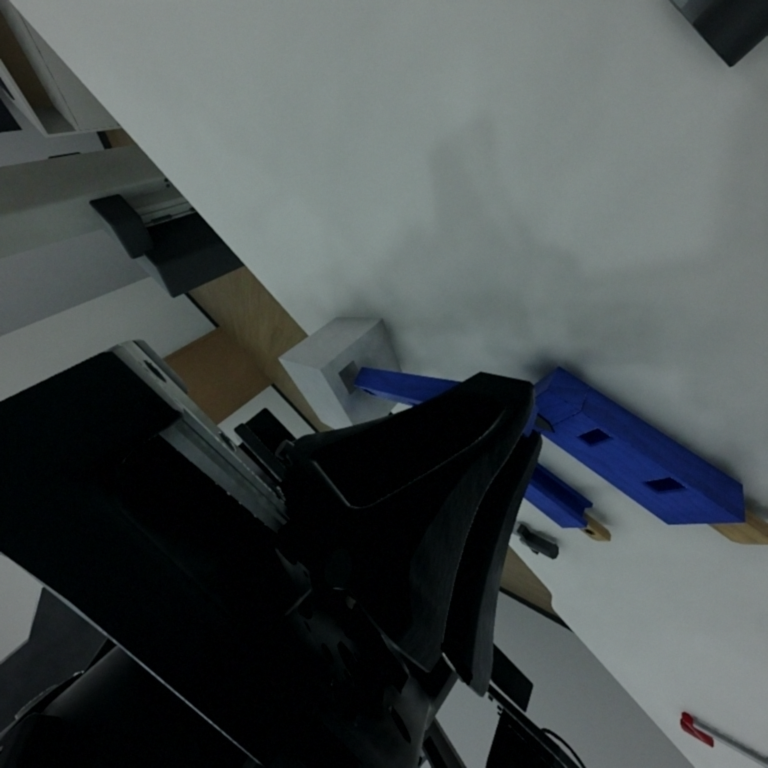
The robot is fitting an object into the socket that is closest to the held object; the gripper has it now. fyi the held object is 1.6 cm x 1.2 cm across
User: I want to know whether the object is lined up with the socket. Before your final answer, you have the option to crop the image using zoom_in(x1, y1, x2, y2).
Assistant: zoom_in(320, 300, 480, 460)
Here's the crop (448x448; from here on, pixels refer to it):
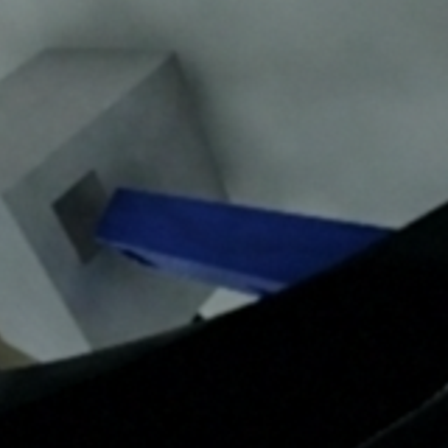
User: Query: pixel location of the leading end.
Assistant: (129, 227)
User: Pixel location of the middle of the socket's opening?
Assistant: (88, 217)
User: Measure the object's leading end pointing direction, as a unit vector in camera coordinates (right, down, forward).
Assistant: [-0.65, -0.14, 0.75]
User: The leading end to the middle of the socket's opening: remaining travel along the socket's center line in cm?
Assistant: 0.4 cm
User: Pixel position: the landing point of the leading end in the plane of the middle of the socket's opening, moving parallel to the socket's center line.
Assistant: (118, 224)
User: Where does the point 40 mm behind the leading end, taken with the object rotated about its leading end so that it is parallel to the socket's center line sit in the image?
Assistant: (279, 268)
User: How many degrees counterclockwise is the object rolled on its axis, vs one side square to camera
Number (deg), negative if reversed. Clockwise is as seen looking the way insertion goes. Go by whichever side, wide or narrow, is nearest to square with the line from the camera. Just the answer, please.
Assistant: -16
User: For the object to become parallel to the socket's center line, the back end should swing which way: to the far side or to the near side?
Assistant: far side
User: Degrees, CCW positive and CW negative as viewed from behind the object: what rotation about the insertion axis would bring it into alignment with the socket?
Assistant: -26°
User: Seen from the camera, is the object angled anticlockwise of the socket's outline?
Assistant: Yes
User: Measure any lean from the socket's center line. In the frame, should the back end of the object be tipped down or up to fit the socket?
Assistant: down
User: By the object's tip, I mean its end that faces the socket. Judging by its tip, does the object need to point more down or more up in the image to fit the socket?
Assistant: up
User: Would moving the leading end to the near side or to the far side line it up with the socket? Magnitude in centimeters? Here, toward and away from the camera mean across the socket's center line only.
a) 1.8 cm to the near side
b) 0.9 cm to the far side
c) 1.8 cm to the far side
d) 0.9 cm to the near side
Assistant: d
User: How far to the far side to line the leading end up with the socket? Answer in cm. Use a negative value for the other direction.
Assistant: -0.9
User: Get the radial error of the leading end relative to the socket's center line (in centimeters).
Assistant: 0.9 cm
